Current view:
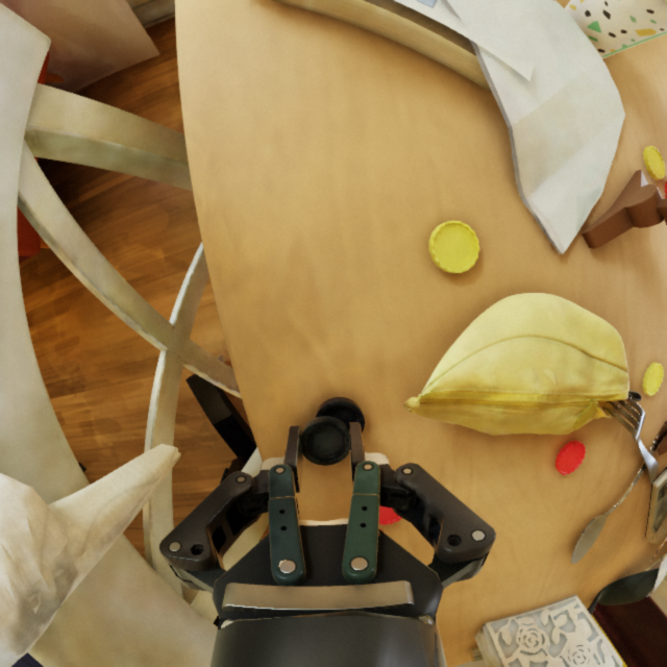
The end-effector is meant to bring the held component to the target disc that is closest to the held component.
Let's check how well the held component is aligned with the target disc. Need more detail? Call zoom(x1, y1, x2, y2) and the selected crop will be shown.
zoom(270, 380, 390, 500)
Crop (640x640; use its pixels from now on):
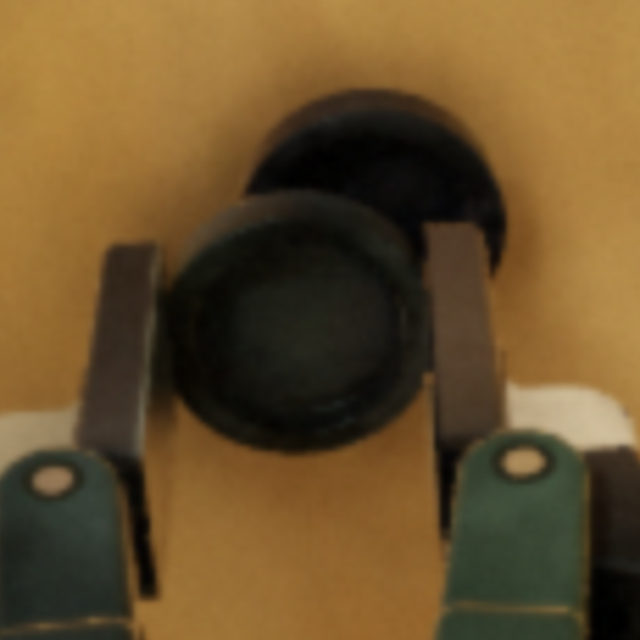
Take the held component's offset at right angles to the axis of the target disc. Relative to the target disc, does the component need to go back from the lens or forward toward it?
Forward toward the lens, 7.6 mm.
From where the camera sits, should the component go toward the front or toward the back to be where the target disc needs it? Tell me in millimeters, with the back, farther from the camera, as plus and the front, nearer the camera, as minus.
-7.6 mm
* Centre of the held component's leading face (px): (297, 310)
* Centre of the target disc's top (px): (372, 235)
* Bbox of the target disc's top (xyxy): [236, 111, 506, 351]
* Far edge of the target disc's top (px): (379, 352)
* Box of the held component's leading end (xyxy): [161, 189, 431, 422]
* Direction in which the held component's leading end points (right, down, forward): [-0.05, -0.19, 0.98]
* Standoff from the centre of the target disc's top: 3.1 mm
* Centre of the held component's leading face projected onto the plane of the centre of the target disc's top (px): (296, 297)
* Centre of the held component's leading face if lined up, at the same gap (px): (373, 246)
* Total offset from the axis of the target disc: 12.0 mm
